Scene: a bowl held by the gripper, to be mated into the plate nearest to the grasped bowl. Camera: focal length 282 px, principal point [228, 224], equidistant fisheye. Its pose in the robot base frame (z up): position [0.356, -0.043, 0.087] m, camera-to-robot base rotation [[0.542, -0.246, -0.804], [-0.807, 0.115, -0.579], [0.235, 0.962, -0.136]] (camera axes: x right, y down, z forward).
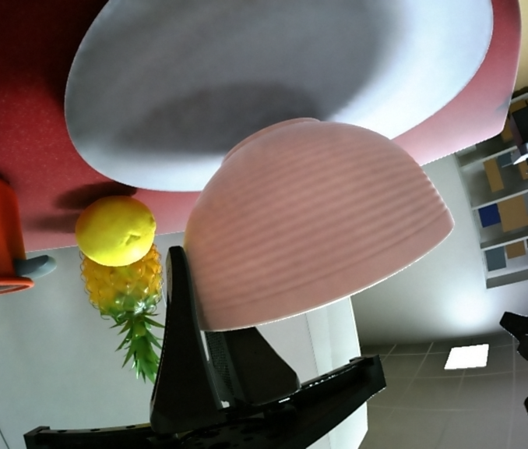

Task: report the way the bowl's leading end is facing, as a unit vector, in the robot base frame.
[-0.11, 0.09, -0.99]
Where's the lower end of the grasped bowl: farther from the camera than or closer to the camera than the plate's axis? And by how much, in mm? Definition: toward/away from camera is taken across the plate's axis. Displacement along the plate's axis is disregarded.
17 mm farther
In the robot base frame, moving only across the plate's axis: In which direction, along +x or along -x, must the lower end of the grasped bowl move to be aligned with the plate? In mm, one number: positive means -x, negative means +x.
-26
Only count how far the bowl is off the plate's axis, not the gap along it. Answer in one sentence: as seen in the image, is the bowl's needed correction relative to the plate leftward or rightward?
Its needed correction is rightward.
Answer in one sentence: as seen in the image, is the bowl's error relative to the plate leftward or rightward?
Its error is leftward.
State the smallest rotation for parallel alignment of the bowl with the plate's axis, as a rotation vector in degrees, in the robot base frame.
[-5, -6, 0]
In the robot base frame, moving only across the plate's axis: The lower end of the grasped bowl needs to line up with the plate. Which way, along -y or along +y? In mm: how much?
1 mm +y
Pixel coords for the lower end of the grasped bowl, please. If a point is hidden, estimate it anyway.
[272, 148]
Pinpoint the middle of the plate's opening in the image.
[301, 119]
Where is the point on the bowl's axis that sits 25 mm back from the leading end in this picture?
[290, 187]
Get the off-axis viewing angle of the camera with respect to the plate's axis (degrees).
66
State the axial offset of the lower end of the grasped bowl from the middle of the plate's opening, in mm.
4
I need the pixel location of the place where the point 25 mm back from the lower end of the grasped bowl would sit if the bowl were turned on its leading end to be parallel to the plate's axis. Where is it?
[284, 189]
